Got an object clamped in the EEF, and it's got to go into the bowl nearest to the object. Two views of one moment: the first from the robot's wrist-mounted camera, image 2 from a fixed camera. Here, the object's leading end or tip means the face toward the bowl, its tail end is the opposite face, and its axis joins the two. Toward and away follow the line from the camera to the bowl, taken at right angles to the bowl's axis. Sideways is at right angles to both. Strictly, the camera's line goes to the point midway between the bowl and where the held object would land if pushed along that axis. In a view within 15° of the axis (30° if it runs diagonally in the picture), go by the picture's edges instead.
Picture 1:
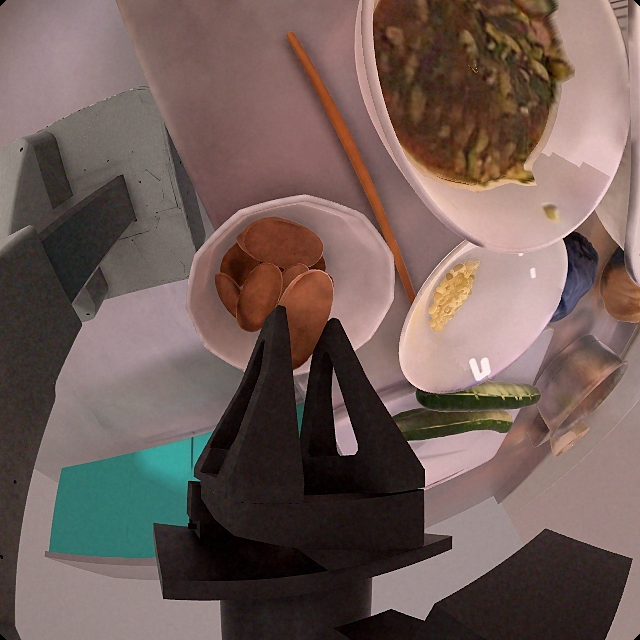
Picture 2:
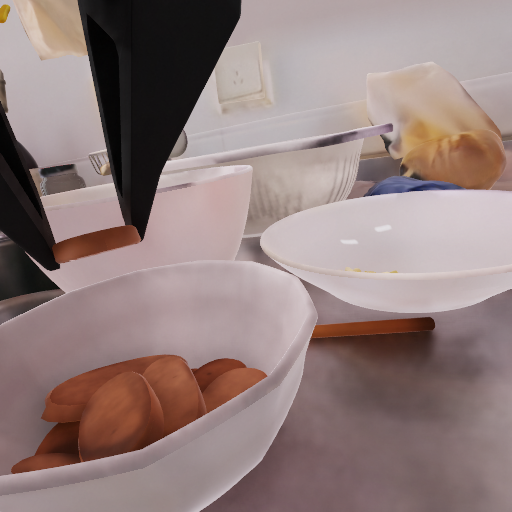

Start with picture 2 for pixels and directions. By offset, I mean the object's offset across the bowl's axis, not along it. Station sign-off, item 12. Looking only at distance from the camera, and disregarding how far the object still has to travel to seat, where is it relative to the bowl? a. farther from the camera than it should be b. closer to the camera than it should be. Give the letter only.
a
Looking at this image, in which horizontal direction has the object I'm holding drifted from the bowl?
To the left.
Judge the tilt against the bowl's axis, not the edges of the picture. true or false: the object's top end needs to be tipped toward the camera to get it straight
true
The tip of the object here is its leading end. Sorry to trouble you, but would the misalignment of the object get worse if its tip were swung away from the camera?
No
